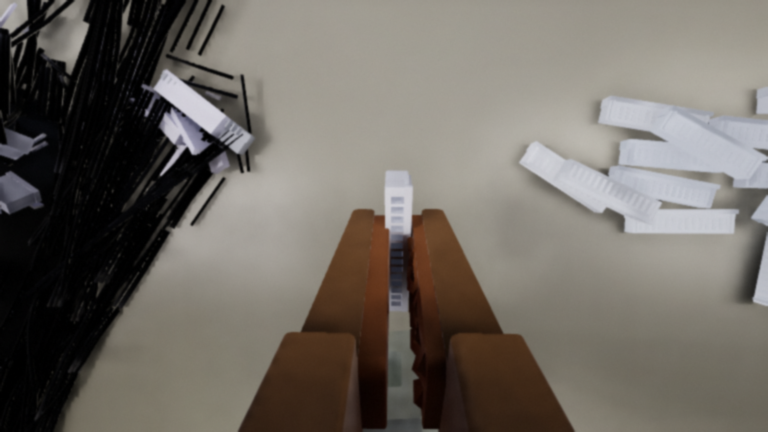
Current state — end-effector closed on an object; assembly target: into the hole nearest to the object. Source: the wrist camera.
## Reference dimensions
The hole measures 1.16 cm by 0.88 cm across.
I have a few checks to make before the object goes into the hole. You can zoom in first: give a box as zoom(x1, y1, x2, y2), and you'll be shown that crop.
zoom(260, 92, 600, 432)
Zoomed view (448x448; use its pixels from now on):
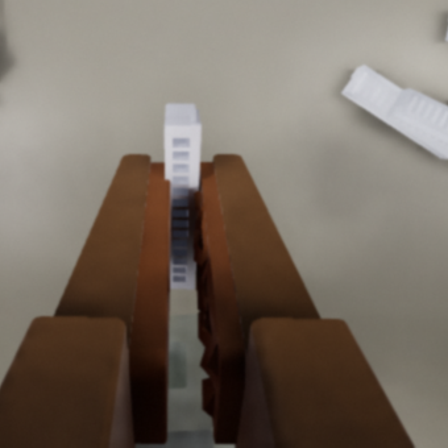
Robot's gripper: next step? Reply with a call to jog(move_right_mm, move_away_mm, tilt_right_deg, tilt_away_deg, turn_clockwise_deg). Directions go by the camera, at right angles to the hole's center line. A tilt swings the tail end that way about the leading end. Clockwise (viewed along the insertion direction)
jog(-5.4, -1.4, -5, 18, 0)
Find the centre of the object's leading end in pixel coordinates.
[180, 272]
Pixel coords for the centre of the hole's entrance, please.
[162, 364]
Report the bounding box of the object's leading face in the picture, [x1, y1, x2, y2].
[166, 256, 194, 290]
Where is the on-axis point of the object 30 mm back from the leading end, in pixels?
[182, 120]
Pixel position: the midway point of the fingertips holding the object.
[181, 194]
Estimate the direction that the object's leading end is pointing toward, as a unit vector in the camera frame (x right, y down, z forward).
[0.01, 0.83, 0.55]
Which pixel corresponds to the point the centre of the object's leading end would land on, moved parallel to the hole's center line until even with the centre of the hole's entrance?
[190, 354]
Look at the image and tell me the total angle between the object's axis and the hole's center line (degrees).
18.1°
